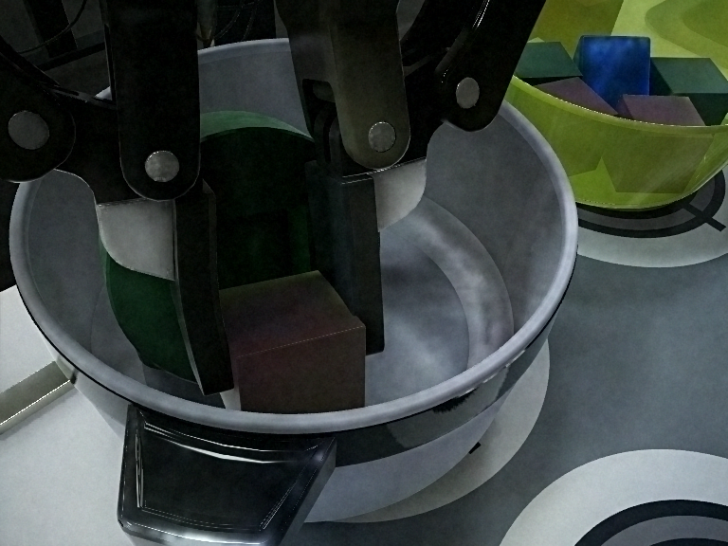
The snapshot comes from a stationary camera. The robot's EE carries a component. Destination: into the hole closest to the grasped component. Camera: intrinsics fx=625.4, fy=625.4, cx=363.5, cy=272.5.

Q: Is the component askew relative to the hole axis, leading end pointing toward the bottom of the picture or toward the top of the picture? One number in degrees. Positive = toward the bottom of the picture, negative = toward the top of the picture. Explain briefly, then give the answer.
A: Leading end at [267, 329]
20 mm back along its center line: [297, 380]
If it were straight, that would be at [297, 375]
The difference has a component of 5.0 px toward the bottom of the picture
At about 4.24 px/mm, that's 5.0 / 4.24 = 1.2 mm
Its back end leans asin(1.2 / 20) = 3° that way, so its leading end points toward the top of the picture
Answer: -3
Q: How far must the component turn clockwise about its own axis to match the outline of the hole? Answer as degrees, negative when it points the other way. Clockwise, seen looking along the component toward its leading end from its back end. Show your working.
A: Across its leading end, its midline runs from [211, 342] to [320, 317]
Matched to the hole, that would run from [211, 343] to [320, 316]
So it's rolled about 1° clockwise
Answer: -1
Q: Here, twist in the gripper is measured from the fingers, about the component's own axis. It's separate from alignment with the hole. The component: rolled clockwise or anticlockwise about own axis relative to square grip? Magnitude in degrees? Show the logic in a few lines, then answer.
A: Across its leading end, its midline runs from [211, 342] to [320, 317]
Square in the fingers, that would run from [211, 343] to [320, 316]
So it's rolled about 1° clockwise
Answer: 1° clockwise
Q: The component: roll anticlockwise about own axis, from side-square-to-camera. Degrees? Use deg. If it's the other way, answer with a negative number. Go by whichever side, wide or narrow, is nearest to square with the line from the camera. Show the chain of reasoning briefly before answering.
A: Across its leading end, its midline runs from [211, 342] to [320, 317]
Square to the camera, that would run from [217, 358] to [316, 301]
So it's rolled about 21° clockwise
Answer: -21
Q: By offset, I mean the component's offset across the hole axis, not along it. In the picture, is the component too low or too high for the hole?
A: It's too low in the picture.
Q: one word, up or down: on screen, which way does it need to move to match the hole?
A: up
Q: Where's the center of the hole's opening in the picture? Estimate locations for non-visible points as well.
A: [256, 268]
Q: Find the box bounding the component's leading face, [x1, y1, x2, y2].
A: [205, 269, 321, 388]
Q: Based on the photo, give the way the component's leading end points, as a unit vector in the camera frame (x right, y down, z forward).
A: [-0.42, -0.43, 0.80]
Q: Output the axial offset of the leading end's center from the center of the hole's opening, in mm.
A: 8.0
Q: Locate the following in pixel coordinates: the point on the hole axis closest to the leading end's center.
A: [266, 281]
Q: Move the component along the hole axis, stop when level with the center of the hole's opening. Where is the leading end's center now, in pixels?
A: [257, 314]
